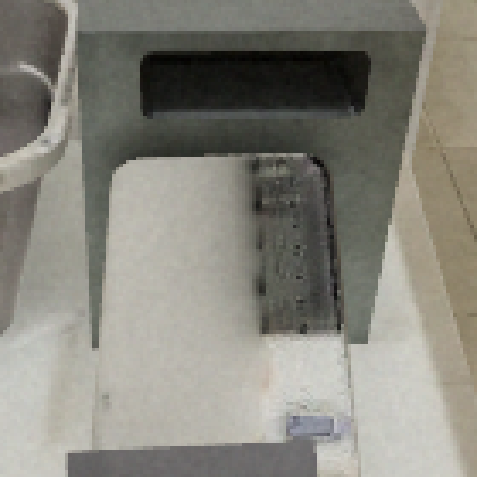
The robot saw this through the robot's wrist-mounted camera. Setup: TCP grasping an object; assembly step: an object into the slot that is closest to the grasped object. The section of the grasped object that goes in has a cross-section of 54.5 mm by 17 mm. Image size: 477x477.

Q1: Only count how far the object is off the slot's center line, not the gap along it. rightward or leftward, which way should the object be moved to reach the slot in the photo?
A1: rightward

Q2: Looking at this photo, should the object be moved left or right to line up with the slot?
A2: It should be moved right.

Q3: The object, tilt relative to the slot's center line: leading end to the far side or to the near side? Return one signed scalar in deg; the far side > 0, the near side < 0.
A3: -20.1

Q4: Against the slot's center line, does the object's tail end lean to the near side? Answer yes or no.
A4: no

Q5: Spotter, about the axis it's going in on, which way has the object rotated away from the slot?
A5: Counterclockwise

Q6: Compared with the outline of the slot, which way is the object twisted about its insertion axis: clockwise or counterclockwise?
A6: It's twisted counterclockwise.

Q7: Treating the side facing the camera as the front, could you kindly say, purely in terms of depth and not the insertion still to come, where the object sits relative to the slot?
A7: Behind it

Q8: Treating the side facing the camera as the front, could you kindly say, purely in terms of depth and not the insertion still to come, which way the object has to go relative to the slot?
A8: Toward the front

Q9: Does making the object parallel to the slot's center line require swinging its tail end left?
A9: no

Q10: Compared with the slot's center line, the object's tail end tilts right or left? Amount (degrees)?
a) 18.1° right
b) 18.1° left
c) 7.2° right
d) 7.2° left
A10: d
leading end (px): (220,170)
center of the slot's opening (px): (254,85)
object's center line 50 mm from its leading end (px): (223,351)
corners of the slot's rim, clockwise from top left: (139,51), (373,50), (363,117), (140,119)
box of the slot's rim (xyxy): [139, 50, 373, 119]
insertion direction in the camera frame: [-0.04, -0.60, 0.80]
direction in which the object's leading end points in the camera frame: [0.01, -0.85, 0.53]
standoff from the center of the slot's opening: 0.5 cm
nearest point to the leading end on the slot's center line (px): (257,96)
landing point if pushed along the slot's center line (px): (219,159)
